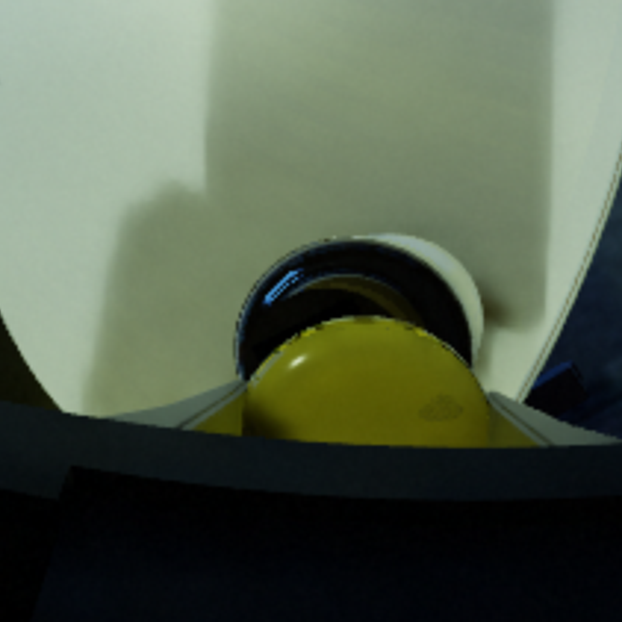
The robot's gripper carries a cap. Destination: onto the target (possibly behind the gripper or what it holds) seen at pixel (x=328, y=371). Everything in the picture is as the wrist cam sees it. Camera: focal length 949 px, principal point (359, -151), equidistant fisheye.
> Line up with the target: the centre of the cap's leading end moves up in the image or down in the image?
up
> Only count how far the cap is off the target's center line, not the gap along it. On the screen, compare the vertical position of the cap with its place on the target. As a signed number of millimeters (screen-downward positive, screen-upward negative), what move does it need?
-8.4 mm
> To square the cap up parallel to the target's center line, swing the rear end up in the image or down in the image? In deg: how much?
down, 0.4°
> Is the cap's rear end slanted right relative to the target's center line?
yes
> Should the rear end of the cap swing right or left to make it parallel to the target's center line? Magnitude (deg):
left, 7.9°
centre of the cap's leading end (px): (365, 428)
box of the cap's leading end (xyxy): [246, 316, 483, 535]
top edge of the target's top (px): (328, 286)
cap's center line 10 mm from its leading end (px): (364, 440)
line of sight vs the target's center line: 13.6°
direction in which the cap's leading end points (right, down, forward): [0.01, 0.40, 0.92]
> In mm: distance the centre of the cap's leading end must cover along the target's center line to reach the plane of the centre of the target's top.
Can't tell exactly when looking along the axis: roughly 6 to 25 mm. A side view would help.
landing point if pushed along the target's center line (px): (374, 416)
